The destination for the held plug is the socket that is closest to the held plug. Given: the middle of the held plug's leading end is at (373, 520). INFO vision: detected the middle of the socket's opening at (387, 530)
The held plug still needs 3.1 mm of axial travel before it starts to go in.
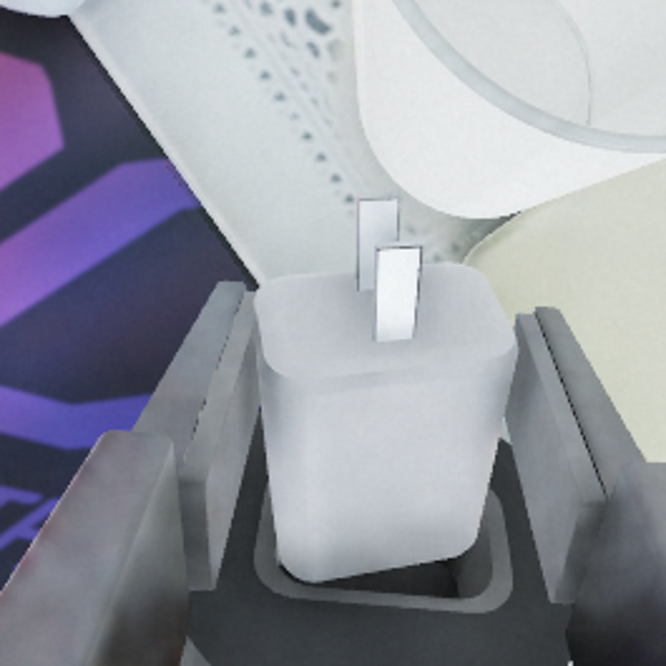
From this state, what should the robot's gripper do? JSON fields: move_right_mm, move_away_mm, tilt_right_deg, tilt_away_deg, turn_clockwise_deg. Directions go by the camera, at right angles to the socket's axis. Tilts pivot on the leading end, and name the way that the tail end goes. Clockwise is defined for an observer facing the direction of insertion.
{"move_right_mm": 3.2, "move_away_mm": 1.0, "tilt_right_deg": 5, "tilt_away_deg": 6, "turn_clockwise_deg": 13}
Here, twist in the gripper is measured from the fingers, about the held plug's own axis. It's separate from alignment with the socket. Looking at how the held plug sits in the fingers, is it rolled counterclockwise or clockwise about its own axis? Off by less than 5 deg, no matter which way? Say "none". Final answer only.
counterclockwise
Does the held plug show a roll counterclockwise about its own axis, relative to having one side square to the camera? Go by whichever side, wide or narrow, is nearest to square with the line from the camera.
yes
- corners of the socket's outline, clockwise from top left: (288, 465), (482, 486), (497, 602), (270, 583)
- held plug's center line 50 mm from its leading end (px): (383, 331)
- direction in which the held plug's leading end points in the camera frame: [-0.08, 0.70, 0.71]
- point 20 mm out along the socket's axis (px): (403, 463)
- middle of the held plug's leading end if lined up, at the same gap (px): (389, 520)
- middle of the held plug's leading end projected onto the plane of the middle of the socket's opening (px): (371, 530)
